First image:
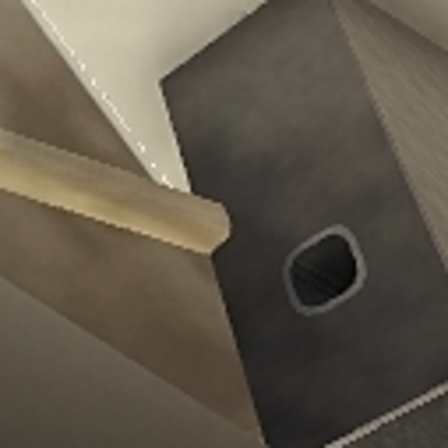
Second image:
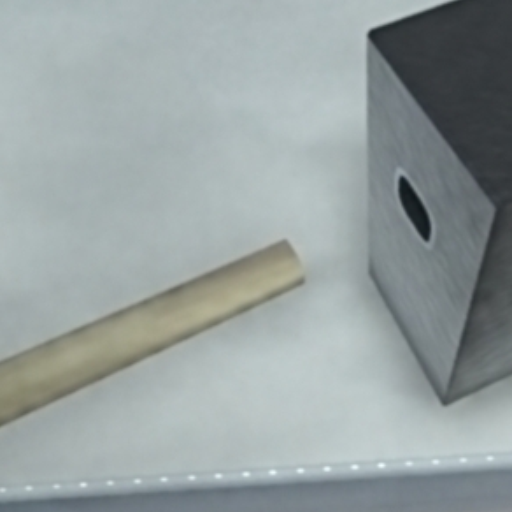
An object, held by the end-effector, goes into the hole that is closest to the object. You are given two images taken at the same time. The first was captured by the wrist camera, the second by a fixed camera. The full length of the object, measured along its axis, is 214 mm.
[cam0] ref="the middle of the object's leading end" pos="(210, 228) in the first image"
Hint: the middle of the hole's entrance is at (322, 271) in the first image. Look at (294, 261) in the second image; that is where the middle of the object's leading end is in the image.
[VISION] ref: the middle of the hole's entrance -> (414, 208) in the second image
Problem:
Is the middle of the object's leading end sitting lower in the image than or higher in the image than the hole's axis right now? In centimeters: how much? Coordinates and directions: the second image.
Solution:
0.0 cm
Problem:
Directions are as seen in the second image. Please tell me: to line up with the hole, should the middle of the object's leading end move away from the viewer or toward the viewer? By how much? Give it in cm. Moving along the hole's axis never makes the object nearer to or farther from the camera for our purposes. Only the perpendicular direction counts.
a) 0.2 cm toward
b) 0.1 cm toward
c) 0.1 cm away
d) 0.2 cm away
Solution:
d
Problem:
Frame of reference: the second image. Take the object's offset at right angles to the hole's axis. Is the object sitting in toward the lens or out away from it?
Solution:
in
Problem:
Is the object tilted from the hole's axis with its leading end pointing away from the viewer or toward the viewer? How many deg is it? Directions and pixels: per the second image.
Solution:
8.4° away
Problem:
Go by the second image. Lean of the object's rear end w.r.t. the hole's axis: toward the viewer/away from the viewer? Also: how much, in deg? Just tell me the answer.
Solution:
8.4° toward
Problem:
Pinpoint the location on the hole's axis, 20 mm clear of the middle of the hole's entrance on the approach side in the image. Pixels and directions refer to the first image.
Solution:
(192, 197)
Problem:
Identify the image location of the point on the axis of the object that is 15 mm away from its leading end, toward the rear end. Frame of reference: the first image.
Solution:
(102, 191)
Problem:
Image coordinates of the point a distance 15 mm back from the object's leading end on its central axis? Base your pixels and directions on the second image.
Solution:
(171, 314)
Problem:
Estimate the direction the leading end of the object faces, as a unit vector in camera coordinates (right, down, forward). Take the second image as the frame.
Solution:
[0.88, -0.36, 0.32]
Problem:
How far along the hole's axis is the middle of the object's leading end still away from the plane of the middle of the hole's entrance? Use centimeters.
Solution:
1.6 cm
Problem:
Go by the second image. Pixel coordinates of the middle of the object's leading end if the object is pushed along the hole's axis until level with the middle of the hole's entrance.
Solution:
(419, 209)
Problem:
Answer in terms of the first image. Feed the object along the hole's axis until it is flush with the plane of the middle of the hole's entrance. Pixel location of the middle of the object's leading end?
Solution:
(318, 288)
